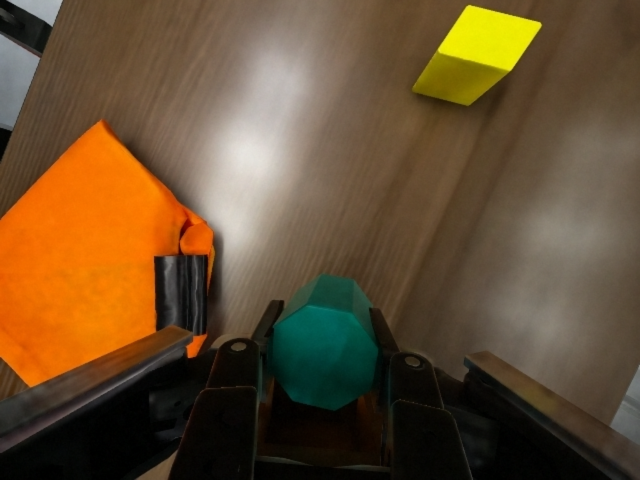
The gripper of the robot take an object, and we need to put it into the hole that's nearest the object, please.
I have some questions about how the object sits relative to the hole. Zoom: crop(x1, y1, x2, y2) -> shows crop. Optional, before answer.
crop(190, 180, 490, 480)
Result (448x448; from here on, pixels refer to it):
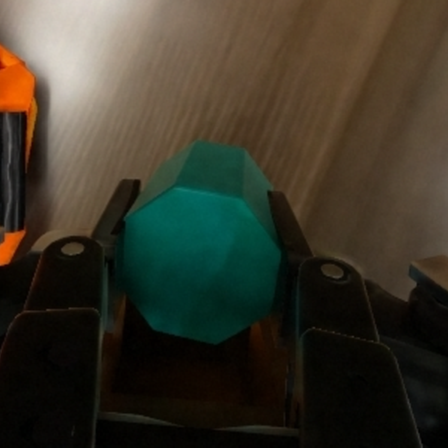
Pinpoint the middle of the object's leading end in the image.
(195, 287)
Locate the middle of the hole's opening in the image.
(188, 335)
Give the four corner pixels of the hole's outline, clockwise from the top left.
(126, 286), (253, 298), (280, 408), (92, 390)
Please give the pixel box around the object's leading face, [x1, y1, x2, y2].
[146, 244, 230, 348]
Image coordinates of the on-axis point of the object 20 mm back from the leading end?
(205, 222)
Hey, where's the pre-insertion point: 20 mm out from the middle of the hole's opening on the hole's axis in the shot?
(195, 264)
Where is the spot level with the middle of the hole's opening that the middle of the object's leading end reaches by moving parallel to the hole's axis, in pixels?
(191, 325)
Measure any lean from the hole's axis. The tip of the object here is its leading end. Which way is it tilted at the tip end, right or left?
left
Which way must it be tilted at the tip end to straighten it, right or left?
right
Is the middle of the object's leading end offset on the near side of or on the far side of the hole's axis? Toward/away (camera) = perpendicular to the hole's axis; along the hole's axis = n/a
Far side
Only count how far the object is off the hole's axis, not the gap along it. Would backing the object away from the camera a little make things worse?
Yes
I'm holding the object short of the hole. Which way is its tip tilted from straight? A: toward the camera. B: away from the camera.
B
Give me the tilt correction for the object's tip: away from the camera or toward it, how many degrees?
Toward the camera, 7°
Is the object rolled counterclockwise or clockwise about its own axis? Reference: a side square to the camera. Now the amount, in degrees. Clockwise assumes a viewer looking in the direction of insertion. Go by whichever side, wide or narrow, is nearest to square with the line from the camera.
Clockwise, 2 degrees
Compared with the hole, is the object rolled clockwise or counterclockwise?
Clockwise
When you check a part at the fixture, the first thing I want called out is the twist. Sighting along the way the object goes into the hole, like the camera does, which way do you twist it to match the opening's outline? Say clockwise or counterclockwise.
counterclockwise
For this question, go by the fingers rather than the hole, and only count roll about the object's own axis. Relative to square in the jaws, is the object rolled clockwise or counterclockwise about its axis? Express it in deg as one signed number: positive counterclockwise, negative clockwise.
-6
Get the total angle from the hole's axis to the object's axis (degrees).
8 degrees
